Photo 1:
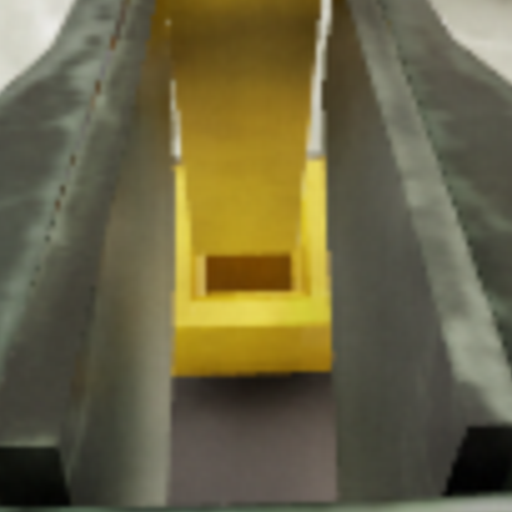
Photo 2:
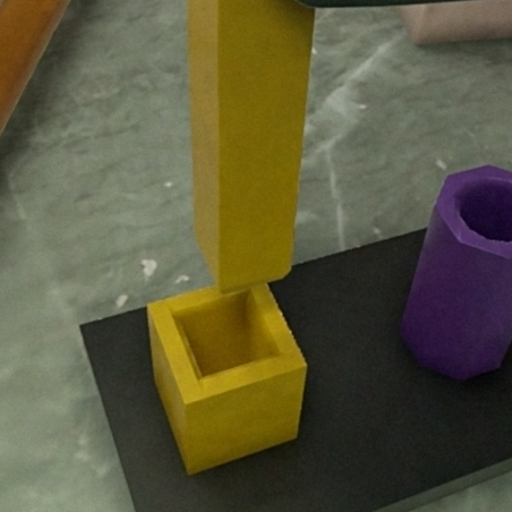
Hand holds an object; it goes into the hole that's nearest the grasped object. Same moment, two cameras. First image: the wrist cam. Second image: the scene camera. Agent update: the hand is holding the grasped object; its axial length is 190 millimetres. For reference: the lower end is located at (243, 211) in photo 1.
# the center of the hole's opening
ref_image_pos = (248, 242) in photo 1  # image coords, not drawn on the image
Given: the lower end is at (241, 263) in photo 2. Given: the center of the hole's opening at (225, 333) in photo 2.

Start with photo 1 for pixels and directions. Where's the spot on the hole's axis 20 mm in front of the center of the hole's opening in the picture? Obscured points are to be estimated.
(247, 196)

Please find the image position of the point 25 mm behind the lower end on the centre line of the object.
(243, 142)

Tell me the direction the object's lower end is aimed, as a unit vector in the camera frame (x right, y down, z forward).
[0.03, 0.35, 0.94]

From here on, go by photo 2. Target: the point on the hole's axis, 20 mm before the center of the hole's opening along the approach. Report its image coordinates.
(225, 272)

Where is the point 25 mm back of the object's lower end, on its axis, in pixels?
(244, 166)

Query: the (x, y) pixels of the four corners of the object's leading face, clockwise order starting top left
(197, 247), (261, 231), (287, 279), (220, 298)

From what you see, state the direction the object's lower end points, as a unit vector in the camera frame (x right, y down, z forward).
[-0.06, 0.67, 0.74]

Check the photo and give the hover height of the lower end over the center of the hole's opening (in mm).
22

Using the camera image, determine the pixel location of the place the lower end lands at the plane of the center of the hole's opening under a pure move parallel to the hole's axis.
(239, 332)

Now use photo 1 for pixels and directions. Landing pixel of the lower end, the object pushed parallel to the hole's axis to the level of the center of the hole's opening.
(245, 260)

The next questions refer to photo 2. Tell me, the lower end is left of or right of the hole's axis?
right

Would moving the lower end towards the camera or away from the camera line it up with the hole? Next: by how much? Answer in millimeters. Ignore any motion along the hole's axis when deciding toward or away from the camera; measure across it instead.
0 mm

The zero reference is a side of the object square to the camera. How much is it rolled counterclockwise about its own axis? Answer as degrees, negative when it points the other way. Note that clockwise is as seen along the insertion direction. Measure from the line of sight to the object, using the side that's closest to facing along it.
21.8

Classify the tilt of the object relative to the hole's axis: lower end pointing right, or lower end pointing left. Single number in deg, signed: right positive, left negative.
0.1

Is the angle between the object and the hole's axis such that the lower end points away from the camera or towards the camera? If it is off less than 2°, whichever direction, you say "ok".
ok

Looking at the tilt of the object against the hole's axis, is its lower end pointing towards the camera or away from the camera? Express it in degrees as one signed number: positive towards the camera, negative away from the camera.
0.4

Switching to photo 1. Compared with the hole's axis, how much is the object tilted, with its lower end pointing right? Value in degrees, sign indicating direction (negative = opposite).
-0.4

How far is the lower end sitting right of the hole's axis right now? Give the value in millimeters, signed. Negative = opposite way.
-1
